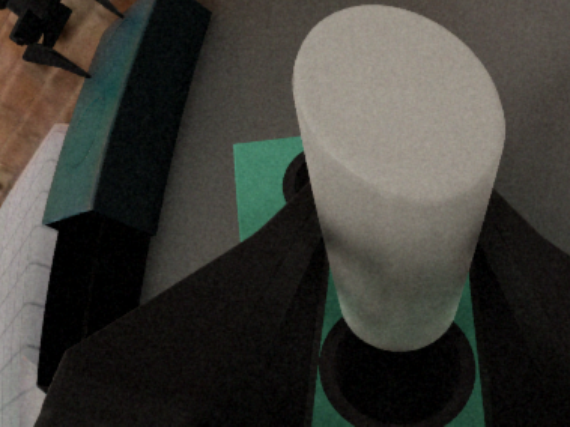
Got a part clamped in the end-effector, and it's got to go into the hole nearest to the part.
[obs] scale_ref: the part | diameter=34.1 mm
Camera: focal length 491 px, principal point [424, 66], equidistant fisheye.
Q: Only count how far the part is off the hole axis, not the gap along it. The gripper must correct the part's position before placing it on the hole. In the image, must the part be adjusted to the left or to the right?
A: To the right

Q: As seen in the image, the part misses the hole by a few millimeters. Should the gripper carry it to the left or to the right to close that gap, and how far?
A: To the right, 3.2 mm

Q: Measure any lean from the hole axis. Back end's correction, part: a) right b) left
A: a

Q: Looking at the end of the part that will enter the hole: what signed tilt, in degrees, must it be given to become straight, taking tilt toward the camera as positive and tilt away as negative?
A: 5°

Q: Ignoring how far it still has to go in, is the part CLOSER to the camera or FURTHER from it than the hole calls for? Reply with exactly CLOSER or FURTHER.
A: FURTHER

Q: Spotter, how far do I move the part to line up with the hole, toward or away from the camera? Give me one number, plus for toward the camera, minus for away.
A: +19.8 mm

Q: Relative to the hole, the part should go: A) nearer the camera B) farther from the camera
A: A
